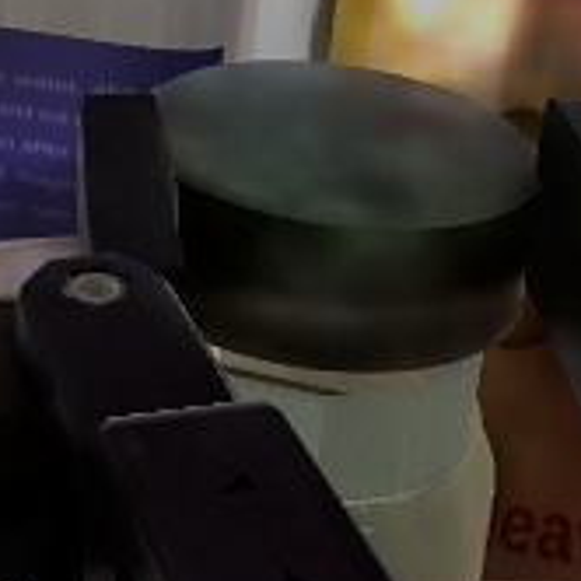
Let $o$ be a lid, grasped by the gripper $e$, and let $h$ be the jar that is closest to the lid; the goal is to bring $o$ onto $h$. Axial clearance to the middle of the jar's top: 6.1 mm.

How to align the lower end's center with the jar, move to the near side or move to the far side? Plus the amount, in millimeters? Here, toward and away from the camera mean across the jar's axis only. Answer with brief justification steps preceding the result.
Lower end at (314, 267), jar at (309, 308)
Gap along the axis ≈ 6.1 mm
Pushed straight on, it lands at (307, 316)
Its miss has a component of 8.5 px to the near side
Scale that way ≈ 4.28 px/mm
Offset = 8.5 / 4.28 = 2.0 mm
Answer: 2.0 mm to the far side

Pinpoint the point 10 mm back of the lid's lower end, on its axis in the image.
(325, 182)

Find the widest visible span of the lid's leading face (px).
414

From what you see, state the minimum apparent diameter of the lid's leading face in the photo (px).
184

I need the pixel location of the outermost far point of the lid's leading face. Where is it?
(324, 186)

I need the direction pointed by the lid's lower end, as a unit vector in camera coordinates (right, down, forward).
[-0.08, 0.94, 0.34]

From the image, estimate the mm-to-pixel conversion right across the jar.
9.1
